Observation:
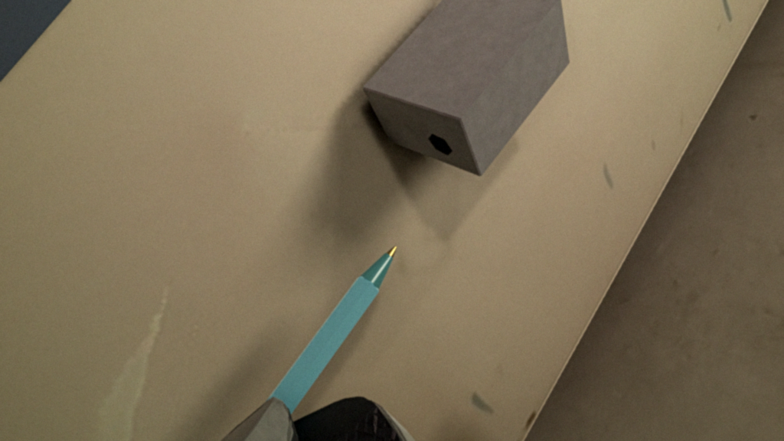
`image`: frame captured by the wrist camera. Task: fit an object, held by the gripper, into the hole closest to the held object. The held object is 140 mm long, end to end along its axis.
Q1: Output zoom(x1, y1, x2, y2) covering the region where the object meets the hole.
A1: zoom(300, 100, 540, 340)
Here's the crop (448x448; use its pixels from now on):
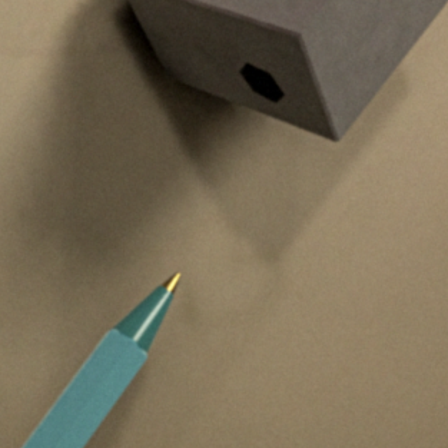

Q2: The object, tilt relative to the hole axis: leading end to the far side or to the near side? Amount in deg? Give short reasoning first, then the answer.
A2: If it were straight, the object would be seen about 76° from end-on
It's seen about 72° from end-on
Its back end leans 76 - 72 = 4° to the near side, so its leading end points to the far side
Answer: 4° to the far side

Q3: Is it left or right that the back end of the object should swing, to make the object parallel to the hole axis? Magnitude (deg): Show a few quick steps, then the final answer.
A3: Leading end at [178, 274]
20 mm back along its center line: [103, 376]
If it were straight, that would be at [98, 374]
The difference has a component of 5.2 px right
At about 6.65 px/mm, that's 5.2 / 6.65 = 0.8 mm
Its back end leans asin(0.8 / 20) = 2° that way, so its leading end points left
Answer: 2° left

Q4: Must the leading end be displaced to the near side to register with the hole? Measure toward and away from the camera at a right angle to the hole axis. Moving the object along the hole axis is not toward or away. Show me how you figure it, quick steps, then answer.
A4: Leading end at [178, 274], hole at [261, 83]
Gap along the axis ≈ 32.4 mm
Pushed straight in, it lands at [297, 125]
Its miss has a component of 10.3 px to the far side
Scale that way ≈ 2.6 px/mm
Offset = 10.3 / 2.6 = 4.0 mm
Answer: Yes
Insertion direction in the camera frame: [0.61, -0.75, 0.27]
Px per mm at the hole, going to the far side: 2.7
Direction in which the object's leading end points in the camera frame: [0.56, -0.75, 0.34]
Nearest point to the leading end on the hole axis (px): [138, 233]
